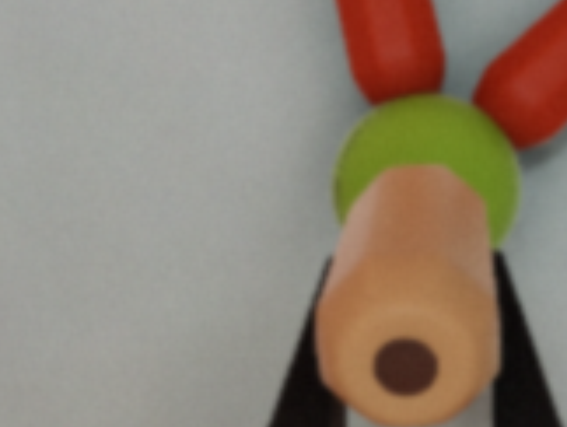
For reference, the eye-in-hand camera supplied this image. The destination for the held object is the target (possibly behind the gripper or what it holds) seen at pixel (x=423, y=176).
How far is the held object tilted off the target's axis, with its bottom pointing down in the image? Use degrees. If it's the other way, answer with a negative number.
-21
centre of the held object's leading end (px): (424, 171)
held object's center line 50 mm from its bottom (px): (414, 274)
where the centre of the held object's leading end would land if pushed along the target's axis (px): (426, 177)
